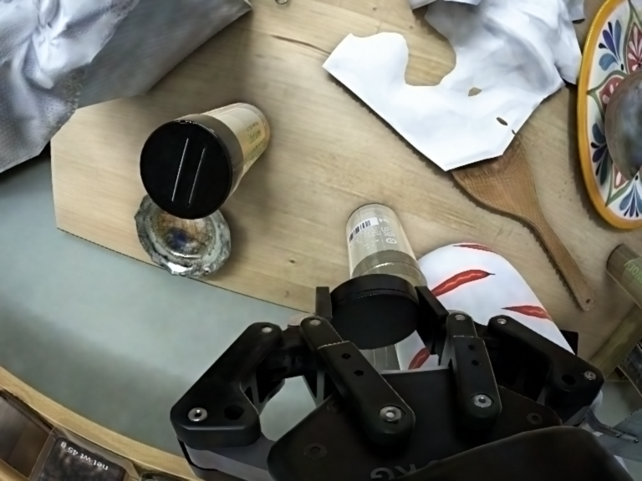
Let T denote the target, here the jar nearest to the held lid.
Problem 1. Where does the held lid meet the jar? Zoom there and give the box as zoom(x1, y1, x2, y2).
zoom(250, 140, 480, 370)
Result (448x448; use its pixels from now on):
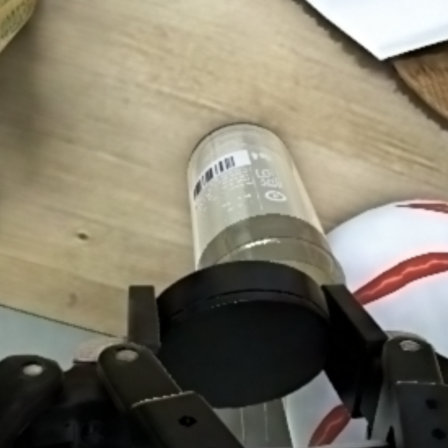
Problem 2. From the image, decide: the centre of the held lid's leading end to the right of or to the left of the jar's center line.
Left
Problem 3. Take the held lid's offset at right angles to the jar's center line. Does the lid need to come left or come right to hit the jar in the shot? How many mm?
Right, 11.5 mm
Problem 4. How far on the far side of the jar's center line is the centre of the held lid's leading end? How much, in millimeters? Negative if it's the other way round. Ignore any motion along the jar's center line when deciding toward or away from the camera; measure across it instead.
-11.3
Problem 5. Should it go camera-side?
No.
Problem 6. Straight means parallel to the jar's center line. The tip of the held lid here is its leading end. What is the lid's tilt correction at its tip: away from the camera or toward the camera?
The tip needs 10° away from the camera.
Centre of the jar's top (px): (275, 316)
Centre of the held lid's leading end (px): (236, 323)
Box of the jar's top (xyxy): [200, 254, 348, 369]
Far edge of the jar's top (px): (283, 367)
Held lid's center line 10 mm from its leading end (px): (241, 352)
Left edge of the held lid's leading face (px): (147, 340)
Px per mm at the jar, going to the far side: 2.4
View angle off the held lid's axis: 53°
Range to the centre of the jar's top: 18.4 cm
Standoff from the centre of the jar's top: 12.0 mm
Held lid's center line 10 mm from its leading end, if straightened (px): (240, 348)
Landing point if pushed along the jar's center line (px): (232, 296)
